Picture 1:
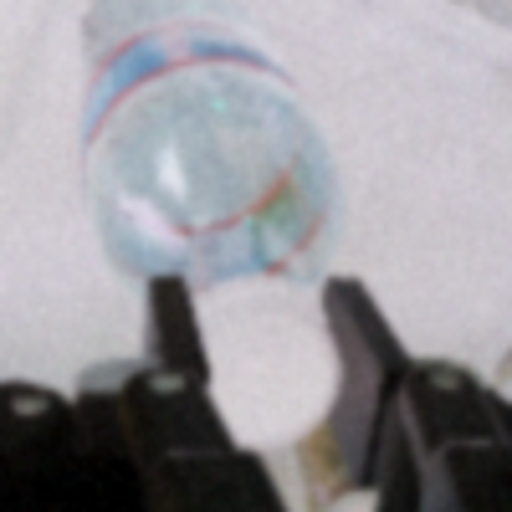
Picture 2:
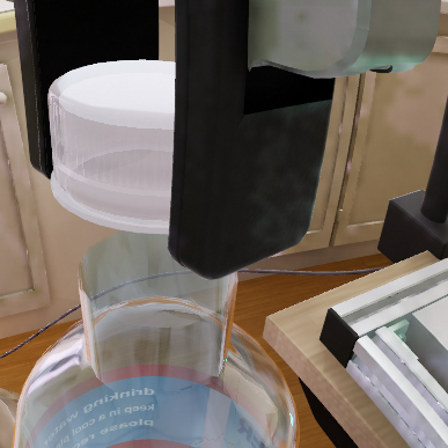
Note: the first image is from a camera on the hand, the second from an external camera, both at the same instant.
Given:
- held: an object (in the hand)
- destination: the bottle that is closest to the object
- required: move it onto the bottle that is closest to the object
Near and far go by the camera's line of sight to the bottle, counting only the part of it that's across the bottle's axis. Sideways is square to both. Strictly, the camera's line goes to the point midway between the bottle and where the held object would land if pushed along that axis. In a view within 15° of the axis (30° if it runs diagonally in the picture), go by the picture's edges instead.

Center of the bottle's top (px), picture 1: (253, 314)
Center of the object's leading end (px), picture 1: (251, 345)
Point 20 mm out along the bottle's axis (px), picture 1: (272, 375)
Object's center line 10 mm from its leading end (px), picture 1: (260, 373)
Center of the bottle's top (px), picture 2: (157, 270)
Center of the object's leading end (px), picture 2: (151, 182)
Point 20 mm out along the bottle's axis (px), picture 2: (152, 154)
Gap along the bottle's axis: 13.5 mm
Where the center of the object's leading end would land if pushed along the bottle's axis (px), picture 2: (154, 256)
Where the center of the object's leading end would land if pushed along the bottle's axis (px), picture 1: (239, 305)
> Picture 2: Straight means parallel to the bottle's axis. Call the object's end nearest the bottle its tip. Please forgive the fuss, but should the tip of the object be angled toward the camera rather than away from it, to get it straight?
No
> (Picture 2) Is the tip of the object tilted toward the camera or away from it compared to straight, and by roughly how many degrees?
Toward the camera, 4.8°
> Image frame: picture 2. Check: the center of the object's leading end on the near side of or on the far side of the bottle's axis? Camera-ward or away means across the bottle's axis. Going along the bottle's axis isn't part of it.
Far side
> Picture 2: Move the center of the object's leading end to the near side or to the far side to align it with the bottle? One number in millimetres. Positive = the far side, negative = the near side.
-3.5
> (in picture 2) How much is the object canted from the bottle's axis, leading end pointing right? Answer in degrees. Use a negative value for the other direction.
-3.2
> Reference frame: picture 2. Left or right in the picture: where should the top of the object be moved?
Left
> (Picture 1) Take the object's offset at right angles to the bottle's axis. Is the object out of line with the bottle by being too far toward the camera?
Yes
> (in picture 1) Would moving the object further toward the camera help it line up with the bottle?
No
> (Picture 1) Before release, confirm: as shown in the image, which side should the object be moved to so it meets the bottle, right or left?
Right
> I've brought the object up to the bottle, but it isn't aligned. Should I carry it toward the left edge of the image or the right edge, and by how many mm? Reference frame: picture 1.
The right edge, 2.0 mm
